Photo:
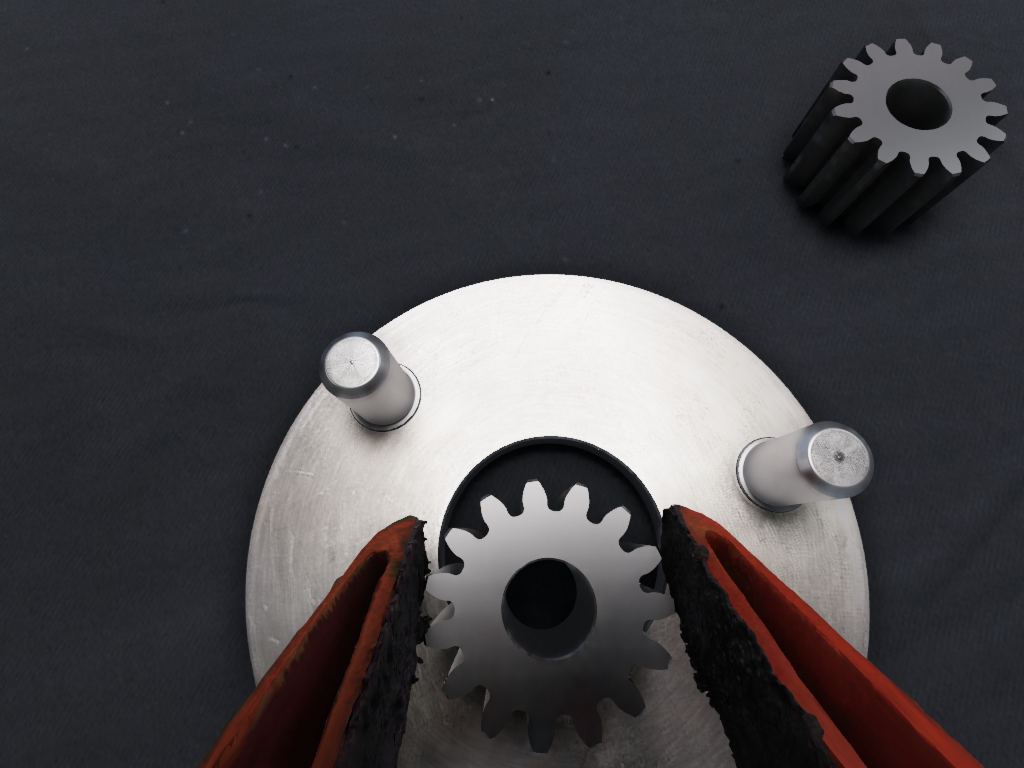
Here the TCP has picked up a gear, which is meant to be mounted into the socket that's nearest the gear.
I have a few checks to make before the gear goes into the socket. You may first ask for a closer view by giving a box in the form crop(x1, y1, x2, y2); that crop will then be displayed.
crop(220, 238, 750, 768)
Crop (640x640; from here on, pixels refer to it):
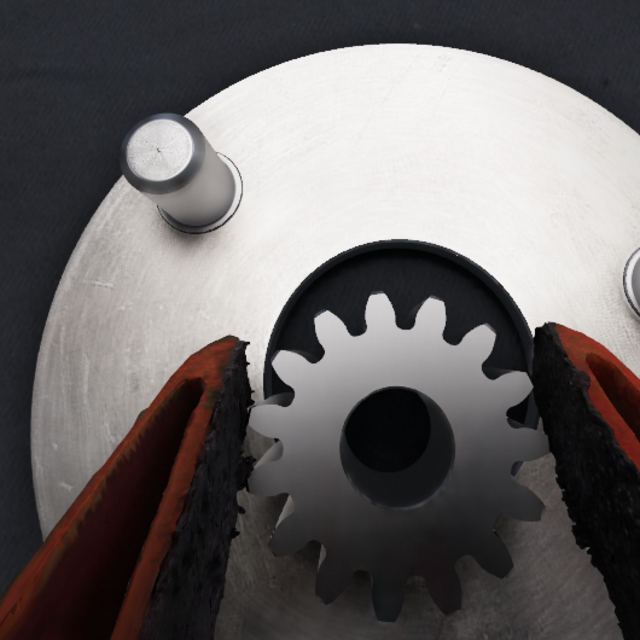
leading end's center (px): [387, 425]
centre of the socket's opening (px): [402, 376]
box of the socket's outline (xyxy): [266, 240, 539, 530]
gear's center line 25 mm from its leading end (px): [397, 446]
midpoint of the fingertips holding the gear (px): [391, 384]
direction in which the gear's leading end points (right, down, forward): [0.00, 0.27, 0.96]
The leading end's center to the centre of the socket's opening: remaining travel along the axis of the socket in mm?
Unclear from nearly end-on: roughly 0 to 6 mm. A side view would settle it.
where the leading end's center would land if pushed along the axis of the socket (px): [386, 423]
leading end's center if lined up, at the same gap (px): [402, 376]
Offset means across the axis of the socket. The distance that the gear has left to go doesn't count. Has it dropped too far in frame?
Yes
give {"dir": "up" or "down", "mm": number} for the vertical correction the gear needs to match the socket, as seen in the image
{"dir": "up", "mm": 8.2}
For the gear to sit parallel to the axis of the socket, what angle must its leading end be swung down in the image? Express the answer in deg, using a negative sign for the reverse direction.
1
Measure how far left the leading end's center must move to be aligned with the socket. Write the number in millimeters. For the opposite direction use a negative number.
-2.9
